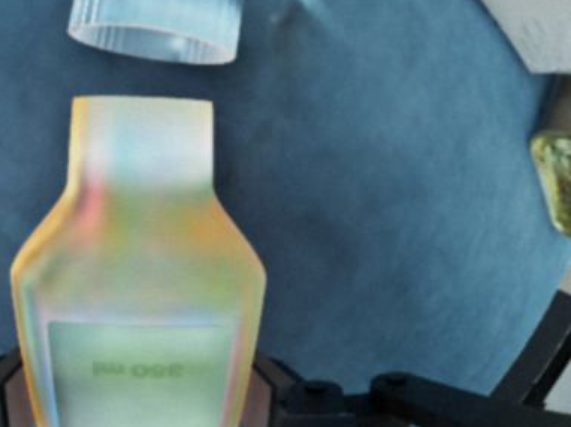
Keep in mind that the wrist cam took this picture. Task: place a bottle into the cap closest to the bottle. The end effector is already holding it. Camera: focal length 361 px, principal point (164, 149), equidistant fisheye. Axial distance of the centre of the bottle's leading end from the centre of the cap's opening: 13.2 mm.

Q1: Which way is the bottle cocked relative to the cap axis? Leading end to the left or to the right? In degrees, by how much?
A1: Left, 7°
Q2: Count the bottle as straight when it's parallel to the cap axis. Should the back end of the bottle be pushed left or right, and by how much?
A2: Left, 7°
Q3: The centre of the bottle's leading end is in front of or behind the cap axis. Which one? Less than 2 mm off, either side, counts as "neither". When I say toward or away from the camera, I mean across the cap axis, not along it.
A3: neither
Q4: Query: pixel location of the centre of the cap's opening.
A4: (151, 46)
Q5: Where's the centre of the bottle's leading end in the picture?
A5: (142, 100)
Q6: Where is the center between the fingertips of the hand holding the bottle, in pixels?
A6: (137, 379)
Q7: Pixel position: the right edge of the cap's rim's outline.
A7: (226, 60)
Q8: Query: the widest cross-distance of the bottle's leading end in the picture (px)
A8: 140 px
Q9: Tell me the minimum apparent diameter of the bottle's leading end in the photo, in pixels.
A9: 6 px
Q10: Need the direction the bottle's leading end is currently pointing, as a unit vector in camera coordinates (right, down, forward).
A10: [0.04, -1.00, -0.09]
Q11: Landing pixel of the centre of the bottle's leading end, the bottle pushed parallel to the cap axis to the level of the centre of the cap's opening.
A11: (151, 46)
